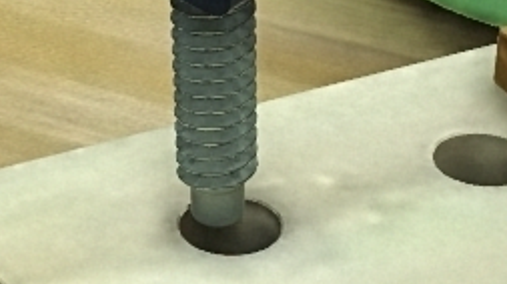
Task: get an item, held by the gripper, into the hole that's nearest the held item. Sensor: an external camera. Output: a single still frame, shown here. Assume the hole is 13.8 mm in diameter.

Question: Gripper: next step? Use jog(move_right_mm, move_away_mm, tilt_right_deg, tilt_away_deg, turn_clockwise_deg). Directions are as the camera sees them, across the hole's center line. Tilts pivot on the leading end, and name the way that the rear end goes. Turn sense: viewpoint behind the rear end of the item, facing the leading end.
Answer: jog(1.7, -1.0, 2, 0, 0)
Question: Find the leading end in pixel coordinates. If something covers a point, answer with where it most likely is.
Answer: (218, 213)
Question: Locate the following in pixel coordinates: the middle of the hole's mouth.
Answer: (230, 224)
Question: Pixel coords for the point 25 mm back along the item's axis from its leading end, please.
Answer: (214, 58)
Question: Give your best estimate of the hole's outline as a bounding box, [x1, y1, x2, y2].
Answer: [179, 195, 281, 254]
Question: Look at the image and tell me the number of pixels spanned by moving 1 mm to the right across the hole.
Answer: 7.3
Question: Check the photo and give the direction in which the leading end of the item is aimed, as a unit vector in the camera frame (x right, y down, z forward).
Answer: [0.10, 0.84, 0.54]
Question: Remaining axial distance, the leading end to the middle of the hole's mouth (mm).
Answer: 1.1 mm
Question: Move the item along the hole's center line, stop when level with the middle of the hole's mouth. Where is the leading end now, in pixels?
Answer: (217, 220)
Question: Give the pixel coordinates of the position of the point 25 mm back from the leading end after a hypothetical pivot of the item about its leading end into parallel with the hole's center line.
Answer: (221, 57)
